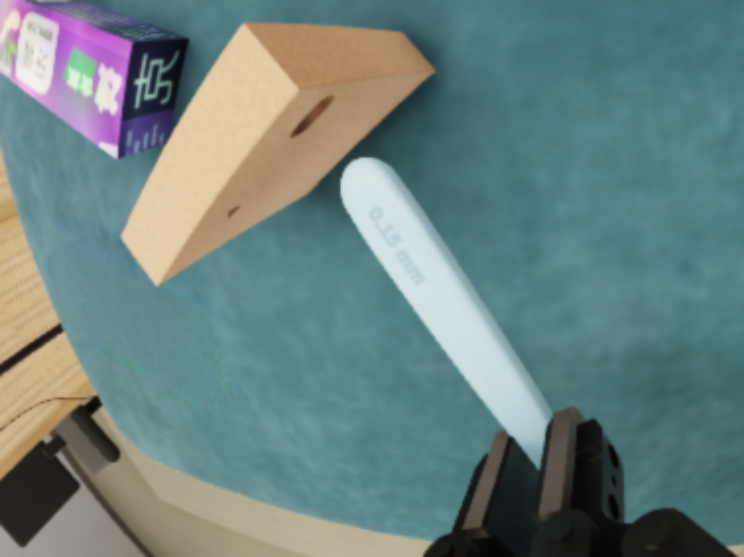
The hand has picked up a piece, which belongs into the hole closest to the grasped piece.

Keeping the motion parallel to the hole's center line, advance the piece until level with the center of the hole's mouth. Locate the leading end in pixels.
[308, 109]
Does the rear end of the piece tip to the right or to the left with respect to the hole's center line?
left
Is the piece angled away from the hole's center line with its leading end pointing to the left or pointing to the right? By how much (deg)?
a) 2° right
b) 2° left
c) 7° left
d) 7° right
d
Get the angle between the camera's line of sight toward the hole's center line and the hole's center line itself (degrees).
75°
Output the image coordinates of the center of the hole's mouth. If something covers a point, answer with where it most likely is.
[312, 116]
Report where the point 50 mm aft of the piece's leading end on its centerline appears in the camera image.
[467, 338]
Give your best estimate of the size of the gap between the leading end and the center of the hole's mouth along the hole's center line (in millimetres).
16.4 mm
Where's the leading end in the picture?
[352, 161]
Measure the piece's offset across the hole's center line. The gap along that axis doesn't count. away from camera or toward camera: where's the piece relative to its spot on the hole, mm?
toward camera, 7.1 mm
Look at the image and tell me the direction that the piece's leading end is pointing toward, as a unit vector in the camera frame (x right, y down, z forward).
[-0.54, -0.83, -0.15]
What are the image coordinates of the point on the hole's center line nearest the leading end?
[353, 165]
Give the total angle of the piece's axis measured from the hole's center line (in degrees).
7°
